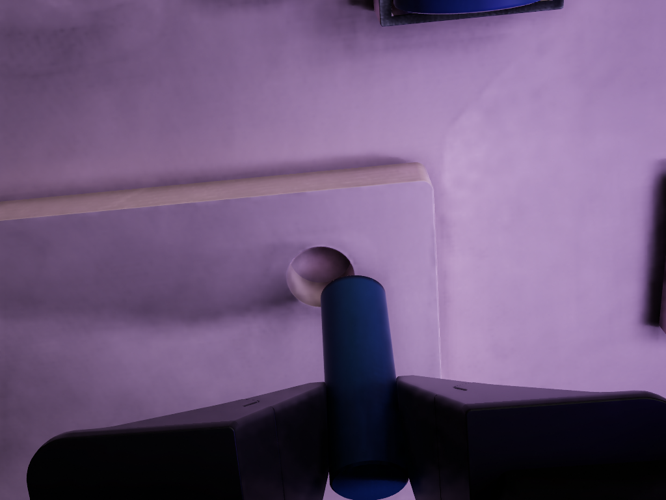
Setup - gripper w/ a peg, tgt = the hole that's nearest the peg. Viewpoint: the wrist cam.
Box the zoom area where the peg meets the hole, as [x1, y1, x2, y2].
[140, 130, 510, 500]
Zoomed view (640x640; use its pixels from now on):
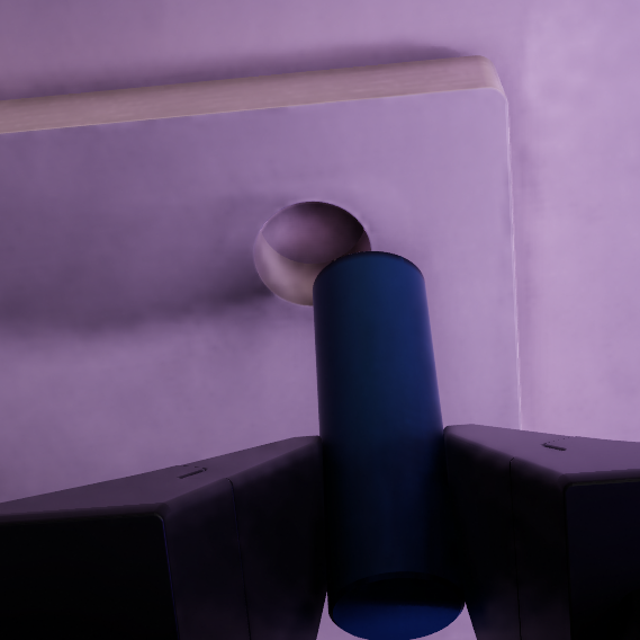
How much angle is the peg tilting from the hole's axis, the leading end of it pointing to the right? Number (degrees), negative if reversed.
-1
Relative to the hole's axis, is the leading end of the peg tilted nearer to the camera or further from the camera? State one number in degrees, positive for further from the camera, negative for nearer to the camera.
-20
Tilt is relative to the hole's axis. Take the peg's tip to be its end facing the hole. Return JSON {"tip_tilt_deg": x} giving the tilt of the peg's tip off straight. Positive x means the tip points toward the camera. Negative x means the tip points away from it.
{"tip_tilt_deg": 20}
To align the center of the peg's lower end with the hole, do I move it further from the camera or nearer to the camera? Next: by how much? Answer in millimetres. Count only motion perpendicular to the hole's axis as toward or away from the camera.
0.6 mm further
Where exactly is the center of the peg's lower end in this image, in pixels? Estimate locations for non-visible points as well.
[368, 286]
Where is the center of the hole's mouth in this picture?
[312, 254]
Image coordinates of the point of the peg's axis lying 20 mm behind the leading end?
[378, 402]
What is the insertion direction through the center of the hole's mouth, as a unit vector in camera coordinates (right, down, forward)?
[-0.02, -0.43, 0.90]
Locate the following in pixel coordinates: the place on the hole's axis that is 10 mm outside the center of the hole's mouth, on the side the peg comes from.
[312, 287]
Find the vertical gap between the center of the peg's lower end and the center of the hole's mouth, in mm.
11.7
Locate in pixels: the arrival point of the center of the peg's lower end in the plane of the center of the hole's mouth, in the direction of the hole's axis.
[365, 248]
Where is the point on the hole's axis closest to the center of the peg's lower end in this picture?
[313, 293]
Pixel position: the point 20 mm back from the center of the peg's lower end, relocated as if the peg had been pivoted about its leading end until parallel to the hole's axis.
[375, 362]
